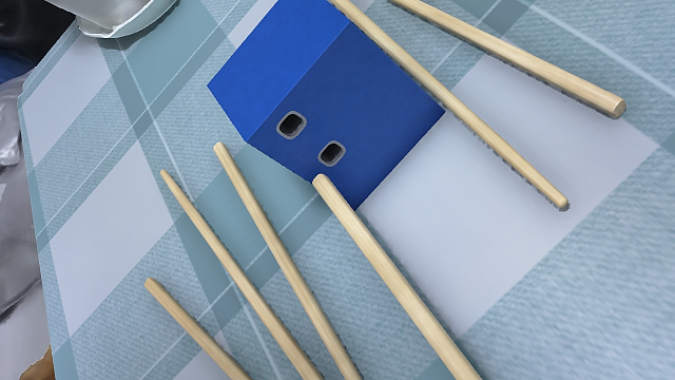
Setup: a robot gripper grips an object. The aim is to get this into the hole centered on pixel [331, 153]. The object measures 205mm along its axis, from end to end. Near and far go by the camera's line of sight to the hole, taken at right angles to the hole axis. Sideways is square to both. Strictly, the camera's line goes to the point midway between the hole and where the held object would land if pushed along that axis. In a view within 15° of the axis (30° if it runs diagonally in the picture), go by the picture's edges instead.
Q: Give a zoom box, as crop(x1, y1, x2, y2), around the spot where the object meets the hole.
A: crop(270, 140, 390, 260)
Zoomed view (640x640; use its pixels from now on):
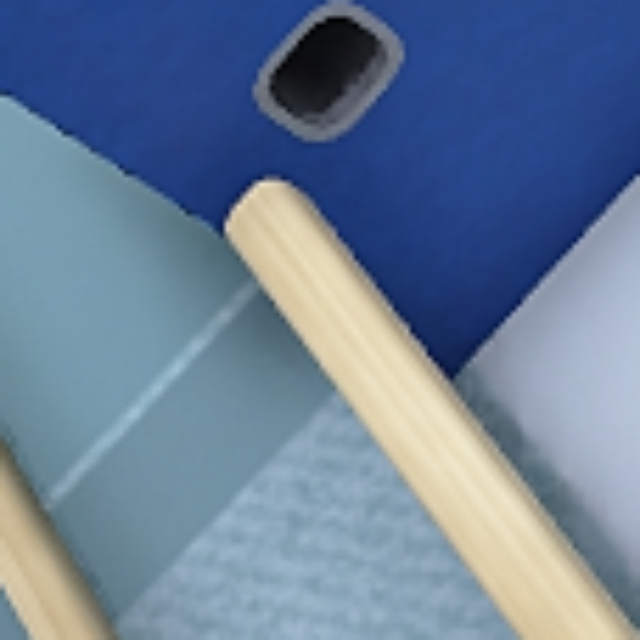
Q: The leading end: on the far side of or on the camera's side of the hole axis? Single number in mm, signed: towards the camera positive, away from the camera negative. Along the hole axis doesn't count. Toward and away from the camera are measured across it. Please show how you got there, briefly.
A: Leading end at [264, 212], hole at [329, 72]
Gap along the axis ≈ 2.7 mm
Pushed straight in, it lands at [245, 188]
Its miss has a component of 38.0 px away from the camera
Scale that way ≈ 11.68 px/mm
Offset = 38.0 / 11.68 = 3.3 mm
Answer: -3.3
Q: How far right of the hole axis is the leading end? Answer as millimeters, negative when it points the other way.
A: -8.7
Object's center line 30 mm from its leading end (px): [482, 506]
